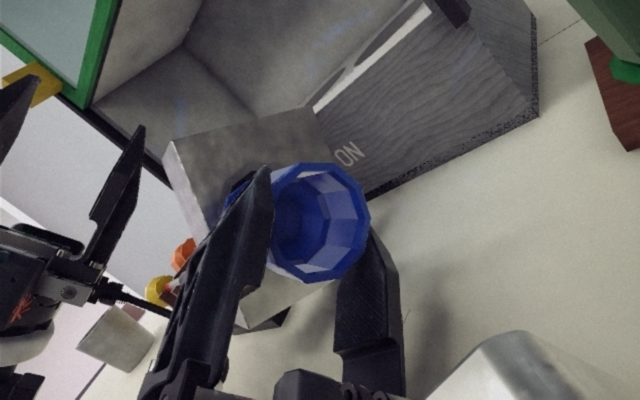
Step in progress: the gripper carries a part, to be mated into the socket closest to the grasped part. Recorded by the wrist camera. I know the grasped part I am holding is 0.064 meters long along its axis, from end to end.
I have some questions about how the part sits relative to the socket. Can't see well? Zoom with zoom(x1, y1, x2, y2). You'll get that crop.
zoom(130, 110, 320, 300)
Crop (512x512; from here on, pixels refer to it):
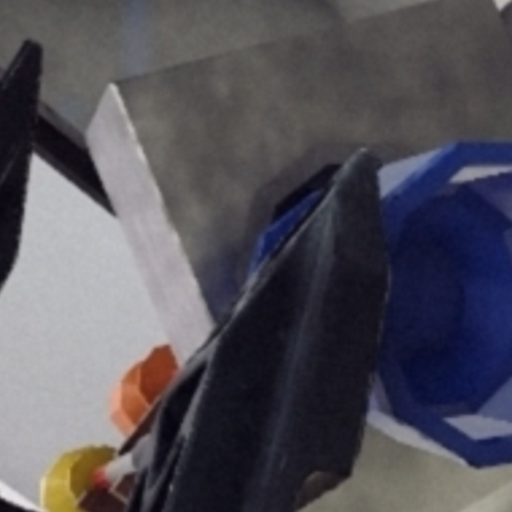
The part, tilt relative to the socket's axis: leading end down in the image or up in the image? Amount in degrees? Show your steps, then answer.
Leading end at (353,299)
50 mm back along its center line: (470,300)
If it were straight, that would be at (469,263)
The difference has a component of 35.6 px down in the image
At about 6.66 px/mm, that's 35.6 / 6.66 = 5.3 mm
Its rear end leans asin(5.3 / 50) = 6° that way, so its leading end points up in the image
=> up, 6°
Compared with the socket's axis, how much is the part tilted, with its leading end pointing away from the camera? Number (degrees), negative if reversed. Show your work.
Leading end at (353,299)
50 mm back along its center line: (470,300)
If it were straight, that would be at (469,263)
The difference has a component of 10.6 px towards the camera
At about 5.9 px/mm, that's 10.6 / 5.9 = 1.8 mm
Its rear end leans asin(1.8 / 50) = 2° that way, so its leading end points away from the camera
=> 2
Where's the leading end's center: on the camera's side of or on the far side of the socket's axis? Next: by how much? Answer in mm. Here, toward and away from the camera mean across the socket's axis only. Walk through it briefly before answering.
Leading end at (353,299), socket at (370,268)
Gap along the axis ≈ 4.6 mm
Pushed straight in, it lands at (345,301)
Its miss has a component of 34.3 px towards the camera
Scale that way ≈ 4.71 px/mm
Offset = 34.3 / 4.71 = 7.3 mm
=> camera's side, 7.3 mm
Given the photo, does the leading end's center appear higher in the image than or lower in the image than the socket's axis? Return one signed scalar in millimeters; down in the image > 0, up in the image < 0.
4.7
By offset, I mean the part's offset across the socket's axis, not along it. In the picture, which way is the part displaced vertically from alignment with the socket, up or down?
Down
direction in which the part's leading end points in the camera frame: [-0.49, 0.05, 0.87]
